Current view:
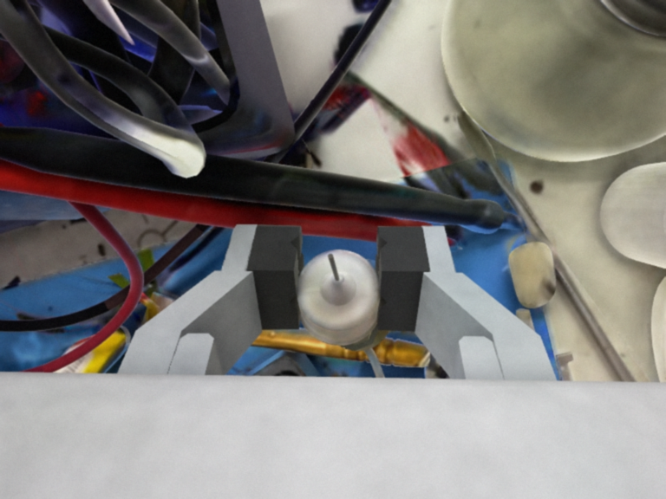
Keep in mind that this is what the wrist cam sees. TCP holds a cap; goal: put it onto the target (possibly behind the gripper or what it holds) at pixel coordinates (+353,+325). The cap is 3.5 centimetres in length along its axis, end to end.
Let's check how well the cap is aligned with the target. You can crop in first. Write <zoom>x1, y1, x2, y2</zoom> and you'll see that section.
<zoom>130, 139, 490, 499</zoom>
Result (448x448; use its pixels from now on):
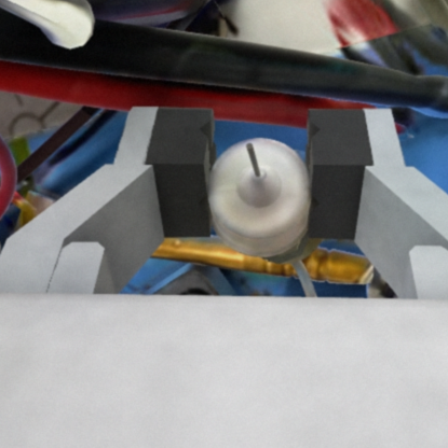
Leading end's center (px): (260, 204)
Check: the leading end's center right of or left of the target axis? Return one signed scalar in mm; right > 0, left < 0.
-2.0
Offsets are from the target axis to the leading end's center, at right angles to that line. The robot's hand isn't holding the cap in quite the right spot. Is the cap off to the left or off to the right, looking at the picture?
It's off to the left.
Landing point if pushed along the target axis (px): (268, 190)
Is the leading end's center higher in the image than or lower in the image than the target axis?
Higher
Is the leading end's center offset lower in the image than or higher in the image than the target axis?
Higher
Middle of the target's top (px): (277, 232)
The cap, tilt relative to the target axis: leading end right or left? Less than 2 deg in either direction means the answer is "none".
Left
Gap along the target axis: 14.0 mm
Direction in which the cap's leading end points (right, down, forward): [0.03, 0.35, 0.94]
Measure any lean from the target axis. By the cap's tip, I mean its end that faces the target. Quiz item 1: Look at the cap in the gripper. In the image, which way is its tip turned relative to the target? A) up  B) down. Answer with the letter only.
B
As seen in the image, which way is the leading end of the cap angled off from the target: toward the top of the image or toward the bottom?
bottom
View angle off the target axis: 15 deg
